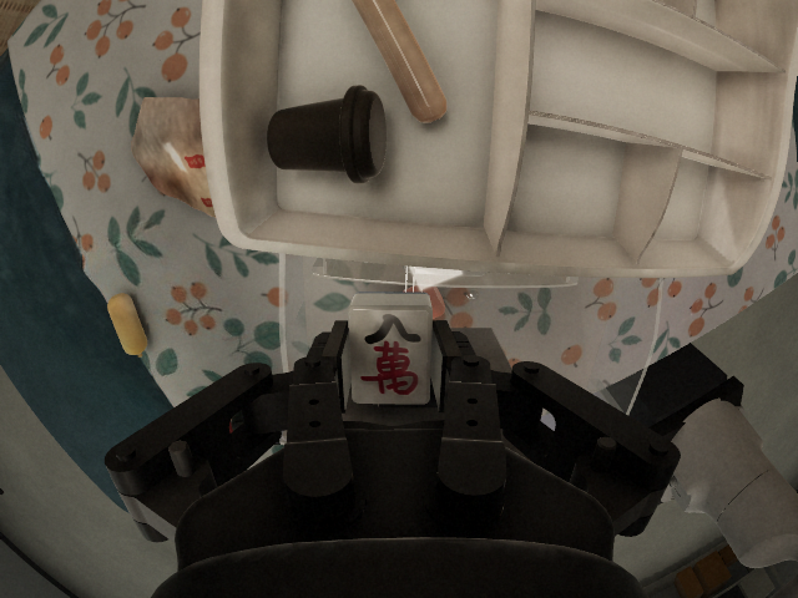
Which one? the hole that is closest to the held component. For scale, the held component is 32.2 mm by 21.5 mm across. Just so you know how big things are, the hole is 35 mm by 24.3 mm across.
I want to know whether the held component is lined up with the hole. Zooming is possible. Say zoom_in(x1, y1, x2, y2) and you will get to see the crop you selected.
zoom_in(250, 320, 510, 580)
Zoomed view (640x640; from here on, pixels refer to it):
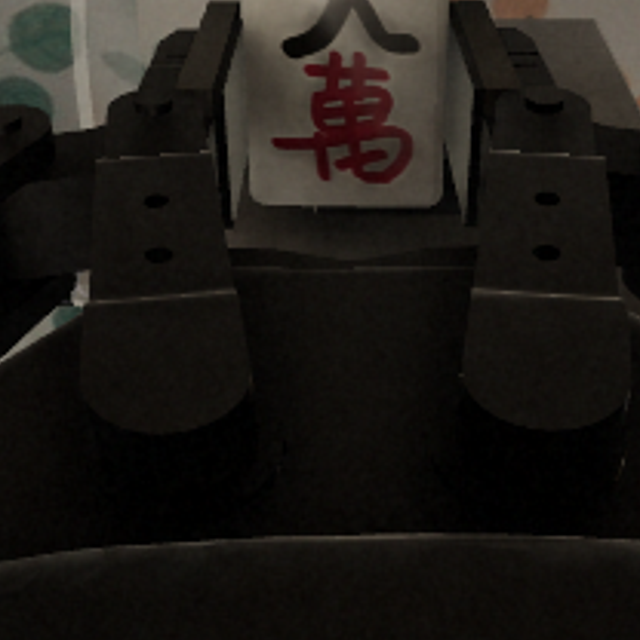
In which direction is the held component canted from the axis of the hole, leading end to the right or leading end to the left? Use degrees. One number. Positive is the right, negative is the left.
2
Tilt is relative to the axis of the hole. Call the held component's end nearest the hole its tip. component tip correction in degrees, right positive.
-2
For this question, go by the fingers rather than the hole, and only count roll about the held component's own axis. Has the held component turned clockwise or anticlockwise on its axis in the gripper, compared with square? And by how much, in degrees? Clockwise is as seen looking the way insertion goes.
Clockwise, 2°
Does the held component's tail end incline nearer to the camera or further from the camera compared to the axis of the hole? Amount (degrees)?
Further, 7°
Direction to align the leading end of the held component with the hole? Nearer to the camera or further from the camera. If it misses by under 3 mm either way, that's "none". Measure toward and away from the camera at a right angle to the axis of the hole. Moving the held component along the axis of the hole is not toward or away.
Further
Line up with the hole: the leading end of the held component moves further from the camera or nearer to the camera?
Further
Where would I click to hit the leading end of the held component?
(347, 178)
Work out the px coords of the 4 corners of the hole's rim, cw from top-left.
(316, 136), (495, 136), (514, 214), (314, 215)
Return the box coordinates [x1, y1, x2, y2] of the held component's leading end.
[251, 148, 440, 210]
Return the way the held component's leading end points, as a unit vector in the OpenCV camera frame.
[0.00, 0.96, 0.28]
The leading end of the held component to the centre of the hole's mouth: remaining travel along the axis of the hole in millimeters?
3 mm
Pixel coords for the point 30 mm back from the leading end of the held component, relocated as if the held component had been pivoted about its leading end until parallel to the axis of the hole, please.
(351, 30)
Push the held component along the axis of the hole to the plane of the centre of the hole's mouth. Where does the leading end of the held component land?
(347, 189)
